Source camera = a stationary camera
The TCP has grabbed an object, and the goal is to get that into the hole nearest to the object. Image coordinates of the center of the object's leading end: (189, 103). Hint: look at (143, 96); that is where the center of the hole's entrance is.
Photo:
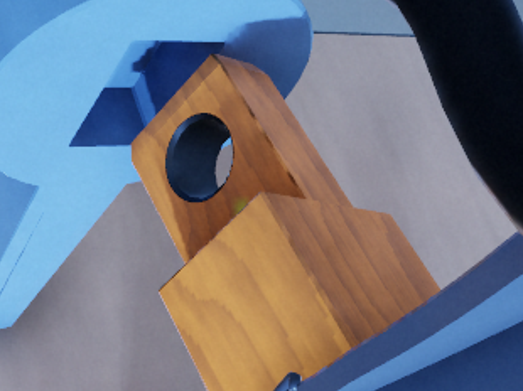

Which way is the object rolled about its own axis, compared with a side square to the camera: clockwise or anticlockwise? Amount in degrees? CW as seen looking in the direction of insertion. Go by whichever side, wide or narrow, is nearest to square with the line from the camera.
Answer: 30 degrees anticlockwise

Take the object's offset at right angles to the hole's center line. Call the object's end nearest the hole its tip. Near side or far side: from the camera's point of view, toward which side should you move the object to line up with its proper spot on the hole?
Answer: Near side

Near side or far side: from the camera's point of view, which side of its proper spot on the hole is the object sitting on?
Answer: Far side

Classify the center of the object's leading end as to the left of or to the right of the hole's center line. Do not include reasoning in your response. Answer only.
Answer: Right

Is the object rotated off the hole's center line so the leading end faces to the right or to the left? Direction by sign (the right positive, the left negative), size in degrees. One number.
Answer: -8

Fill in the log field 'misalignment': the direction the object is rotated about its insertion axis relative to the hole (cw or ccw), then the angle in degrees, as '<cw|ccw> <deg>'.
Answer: cw 18

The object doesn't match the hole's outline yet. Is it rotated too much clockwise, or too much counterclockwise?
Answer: It's rotated too much clockwise.

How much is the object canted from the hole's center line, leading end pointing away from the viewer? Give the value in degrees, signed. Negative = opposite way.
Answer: 4

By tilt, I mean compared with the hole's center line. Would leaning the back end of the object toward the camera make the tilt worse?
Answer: Yes
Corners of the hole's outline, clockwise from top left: (132, 40), (227, 41), (153, 145), (67, 146)
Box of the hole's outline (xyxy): [67, 40, 227, 146]
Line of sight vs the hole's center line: 58 degrees
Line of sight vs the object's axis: 56 degrees
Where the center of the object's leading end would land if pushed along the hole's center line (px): (185, 93)
